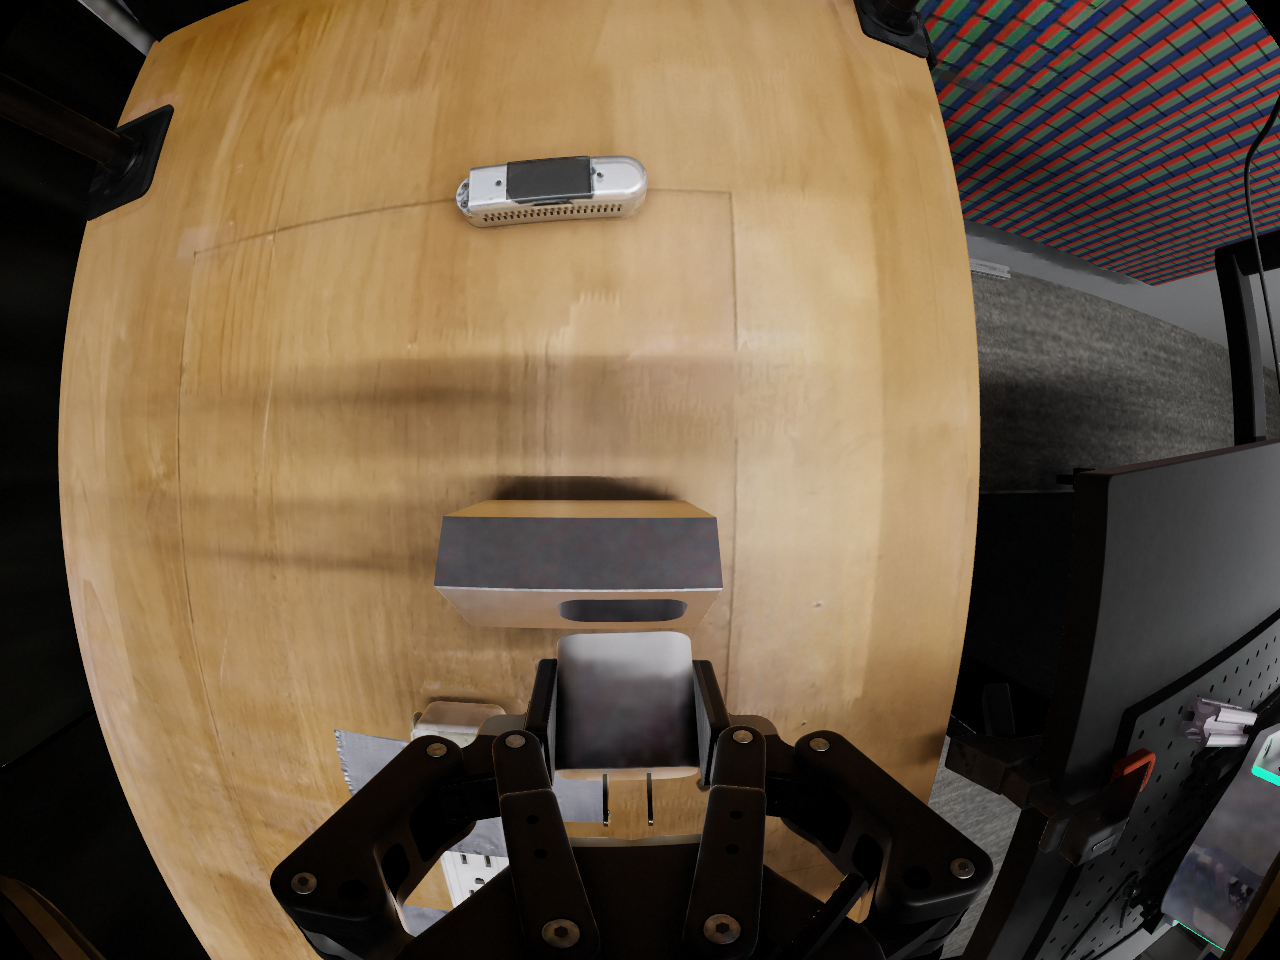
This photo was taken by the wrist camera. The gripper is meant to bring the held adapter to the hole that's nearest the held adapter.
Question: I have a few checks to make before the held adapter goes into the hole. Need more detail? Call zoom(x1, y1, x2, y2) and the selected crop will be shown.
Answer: zoom(360, 540, 780, 960)
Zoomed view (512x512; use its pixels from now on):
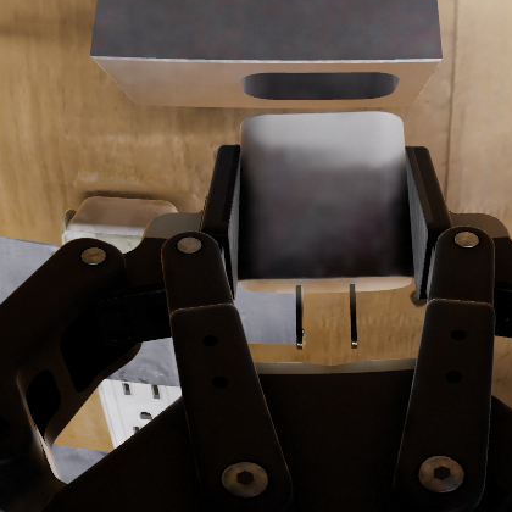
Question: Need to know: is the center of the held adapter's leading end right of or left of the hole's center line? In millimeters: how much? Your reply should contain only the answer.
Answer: 0 mm
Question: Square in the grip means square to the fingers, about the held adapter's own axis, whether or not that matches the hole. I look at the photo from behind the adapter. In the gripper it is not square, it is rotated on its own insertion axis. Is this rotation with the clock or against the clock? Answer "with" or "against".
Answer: against
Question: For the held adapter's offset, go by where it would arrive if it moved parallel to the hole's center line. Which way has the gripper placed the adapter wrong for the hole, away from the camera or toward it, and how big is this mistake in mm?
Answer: Toward the camera, 6 mm.
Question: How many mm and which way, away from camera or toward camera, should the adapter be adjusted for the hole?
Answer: 6 mm away from the camera.
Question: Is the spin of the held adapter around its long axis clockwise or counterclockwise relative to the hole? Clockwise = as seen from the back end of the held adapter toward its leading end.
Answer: counterclockwise
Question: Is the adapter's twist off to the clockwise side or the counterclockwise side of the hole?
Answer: counterclockwise
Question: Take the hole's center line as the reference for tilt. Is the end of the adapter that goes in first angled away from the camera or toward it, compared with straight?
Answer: away
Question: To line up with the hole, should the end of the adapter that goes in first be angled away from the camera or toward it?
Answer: toward
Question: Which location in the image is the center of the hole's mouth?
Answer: (319, 87)
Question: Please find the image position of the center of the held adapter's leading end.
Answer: (322, 131)
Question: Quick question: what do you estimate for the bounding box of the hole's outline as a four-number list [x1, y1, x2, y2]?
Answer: [241, 72, 399, 99]
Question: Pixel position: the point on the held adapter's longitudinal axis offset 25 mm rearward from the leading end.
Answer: (324, 221)
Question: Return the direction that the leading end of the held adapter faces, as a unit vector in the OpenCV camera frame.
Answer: [-0.03, -0.77, 0.63]
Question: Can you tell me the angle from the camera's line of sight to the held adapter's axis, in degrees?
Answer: 69
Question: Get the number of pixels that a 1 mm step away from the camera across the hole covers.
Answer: 0.9
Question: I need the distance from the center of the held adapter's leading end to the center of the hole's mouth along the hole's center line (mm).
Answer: 14
